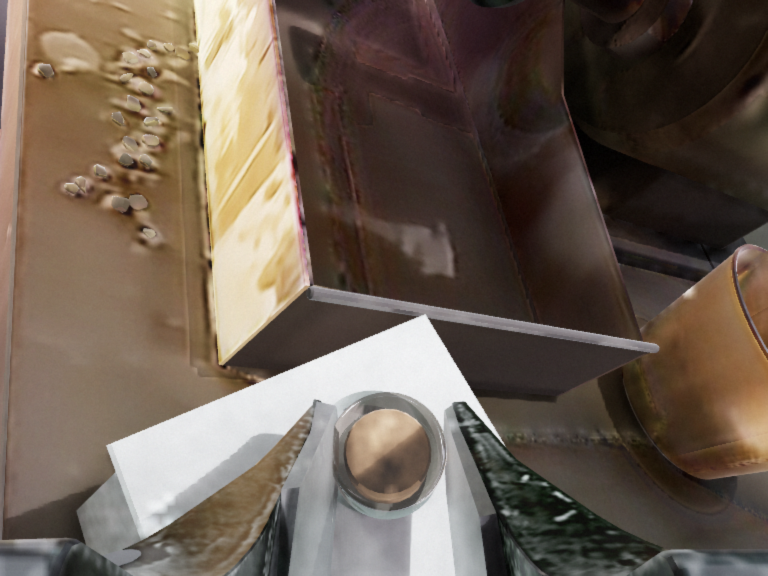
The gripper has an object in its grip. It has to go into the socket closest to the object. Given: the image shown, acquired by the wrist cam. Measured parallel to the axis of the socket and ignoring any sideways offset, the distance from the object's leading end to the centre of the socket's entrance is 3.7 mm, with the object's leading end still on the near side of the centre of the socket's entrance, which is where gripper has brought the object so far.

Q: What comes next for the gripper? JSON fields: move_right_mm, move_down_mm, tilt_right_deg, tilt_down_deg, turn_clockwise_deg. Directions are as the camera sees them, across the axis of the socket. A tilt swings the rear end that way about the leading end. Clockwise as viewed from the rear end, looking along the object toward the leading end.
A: {"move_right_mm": -1.7, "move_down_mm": -4.0, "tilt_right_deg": 11, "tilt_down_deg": -6, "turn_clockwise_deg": 0}
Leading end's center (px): (386, 463)
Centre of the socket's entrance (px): (376, 450)
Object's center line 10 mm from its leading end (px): (387, 454)
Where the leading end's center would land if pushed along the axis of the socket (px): (383, 467)
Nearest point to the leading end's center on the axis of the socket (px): (379, 445)
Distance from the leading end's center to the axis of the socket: 4 mm
